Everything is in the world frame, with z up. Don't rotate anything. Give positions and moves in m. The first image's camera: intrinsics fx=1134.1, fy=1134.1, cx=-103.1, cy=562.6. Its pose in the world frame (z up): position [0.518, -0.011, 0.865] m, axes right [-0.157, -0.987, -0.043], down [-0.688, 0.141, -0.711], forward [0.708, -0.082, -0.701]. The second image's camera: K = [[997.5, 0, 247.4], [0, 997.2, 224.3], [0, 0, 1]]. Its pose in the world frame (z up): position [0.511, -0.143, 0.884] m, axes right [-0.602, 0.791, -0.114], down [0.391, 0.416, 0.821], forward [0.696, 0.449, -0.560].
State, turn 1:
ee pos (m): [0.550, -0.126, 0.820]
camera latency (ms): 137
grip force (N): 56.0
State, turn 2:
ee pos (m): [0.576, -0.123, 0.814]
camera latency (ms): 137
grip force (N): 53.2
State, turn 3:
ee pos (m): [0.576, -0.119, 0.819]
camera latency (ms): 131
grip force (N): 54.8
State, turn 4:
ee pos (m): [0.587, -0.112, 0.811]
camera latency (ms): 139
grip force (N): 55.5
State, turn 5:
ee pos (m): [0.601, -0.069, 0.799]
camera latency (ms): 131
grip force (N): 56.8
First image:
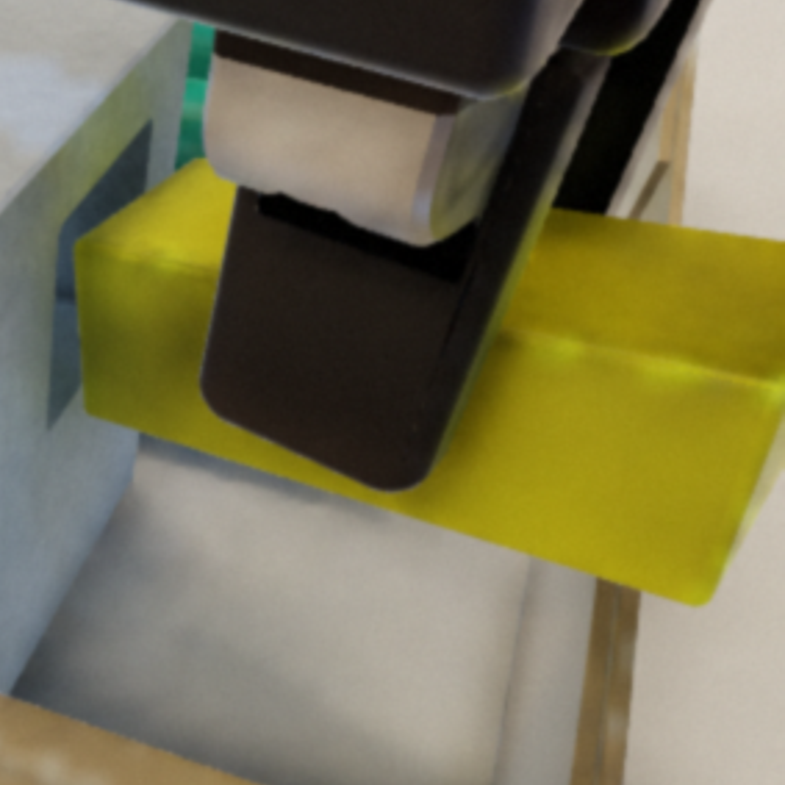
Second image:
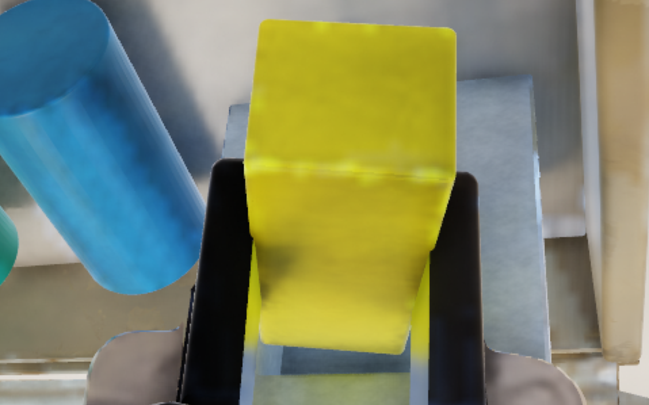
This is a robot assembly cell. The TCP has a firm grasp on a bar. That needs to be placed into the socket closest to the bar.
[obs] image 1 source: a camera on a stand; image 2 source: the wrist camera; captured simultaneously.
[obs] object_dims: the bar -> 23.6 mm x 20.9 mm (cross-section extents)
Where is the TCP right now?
[0.601, -0.069, 0.799]
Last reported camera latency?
131 ms
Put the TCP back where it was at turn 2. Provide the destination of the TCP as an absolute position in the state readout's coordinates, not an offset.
[0.576, -0.123, 0.814]
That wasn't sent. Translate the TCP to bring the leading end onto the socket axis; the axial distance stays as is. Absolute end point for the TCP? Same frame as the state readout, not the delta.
[0.601, -0.069, 0.799]
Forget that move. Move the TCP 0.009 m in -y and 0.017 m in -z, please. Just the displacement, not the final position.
[0.000, -0.009, -0.017]
